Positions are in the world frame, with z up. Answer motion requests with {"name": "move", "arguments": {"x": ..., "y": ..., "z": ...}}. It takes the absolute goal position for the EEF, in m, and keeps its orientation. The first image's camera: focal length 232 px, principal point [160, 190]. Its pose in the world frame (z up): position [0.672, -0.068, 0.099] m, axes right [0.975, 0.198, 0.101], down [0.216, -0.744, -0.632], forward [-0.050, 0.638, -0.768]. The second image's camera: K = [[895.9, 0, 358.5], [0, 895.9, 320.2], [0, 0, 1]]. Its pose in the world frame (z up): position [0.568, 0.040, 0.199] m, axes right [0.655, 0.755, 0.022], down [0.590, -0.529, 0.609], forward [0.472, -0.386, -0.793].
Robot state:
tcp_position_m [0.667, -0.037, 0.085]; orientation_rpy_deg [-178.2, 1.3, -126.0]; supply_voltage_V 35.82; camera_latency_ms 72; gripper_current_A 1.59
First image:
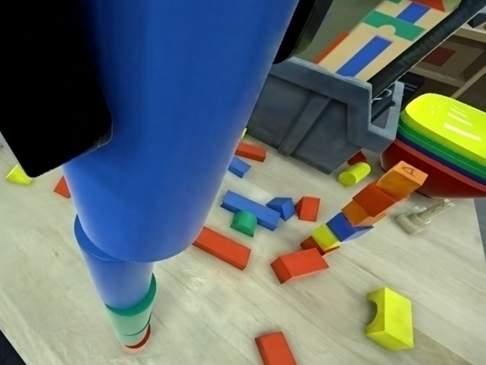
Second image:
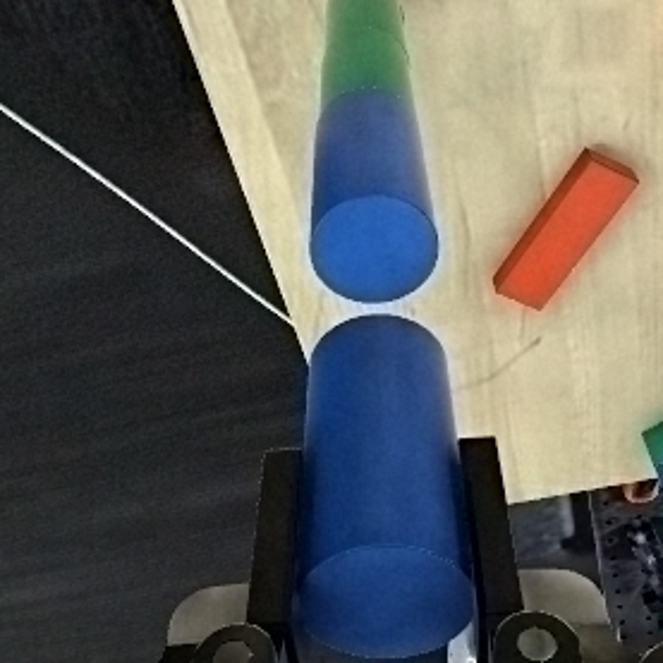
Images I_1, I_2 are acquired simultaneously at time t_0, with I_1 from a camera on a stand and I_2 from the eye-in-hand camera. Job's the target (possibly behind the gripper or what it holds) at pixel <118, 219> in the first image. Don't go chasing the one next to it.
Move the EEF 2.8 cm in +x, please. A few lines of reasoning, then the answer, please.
Now at [0.667, -0.037, 0.085]
Move by [0.028, 0.000, 0.000]
x: 0.667 + 0.028 = 0.695
y: -0.037 + 0.000 = -0.037
z: 0.085 + 0.000 = 0.085
=> {"name": "move", "arguments": {"x": 0.695, "y": -0.037, "z": 0.085}}
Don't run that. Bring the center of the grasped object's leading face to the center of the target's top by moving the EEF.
{"name": "move", "arguments": {"x": 0.657, "y": -0.028, "z": 0.060}}
